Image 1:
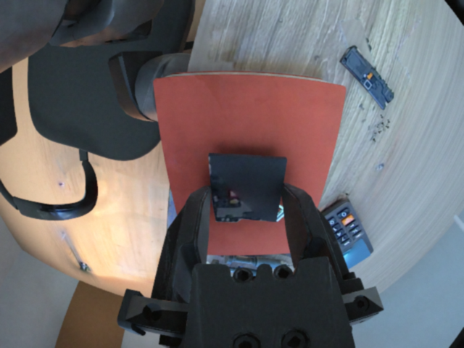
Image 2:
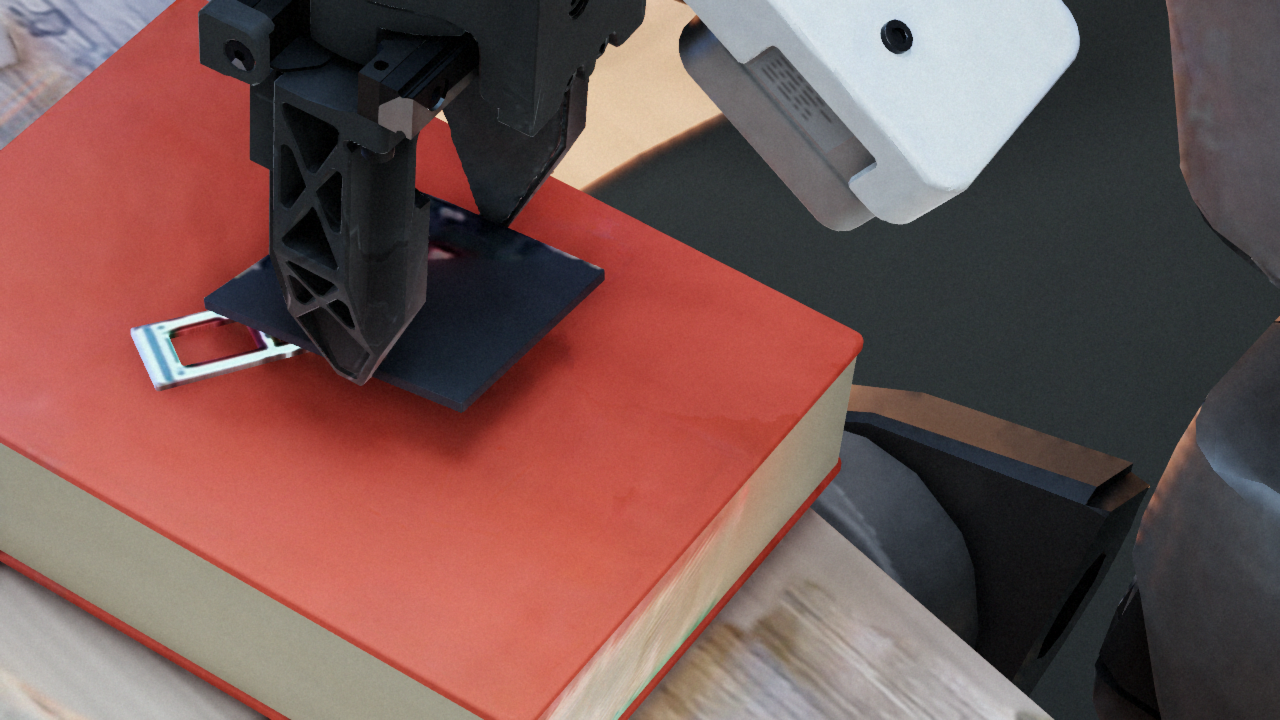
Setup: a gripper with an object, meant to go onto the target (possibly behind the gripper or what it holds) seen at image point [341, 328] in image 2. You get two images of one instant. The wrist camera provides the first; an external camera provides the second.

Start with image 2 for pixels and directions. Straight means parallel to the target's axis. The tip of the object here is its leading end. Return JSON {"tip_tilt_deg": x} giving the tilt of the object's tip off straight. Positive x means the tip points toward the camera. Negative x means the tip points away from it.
{"tip_tilt_deg": 4}
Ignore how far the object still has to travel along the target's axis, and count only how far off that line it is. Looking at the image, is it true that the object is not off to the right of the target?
No
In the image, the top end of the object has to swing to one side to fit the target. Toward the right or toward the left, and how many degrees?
Toward the right, 6°
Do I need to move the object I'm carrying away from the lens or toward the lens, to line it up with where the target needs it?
I need to move it away from the lens.
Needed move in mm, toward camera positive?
-4.4 mm
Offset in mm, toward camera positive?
4.4 mm
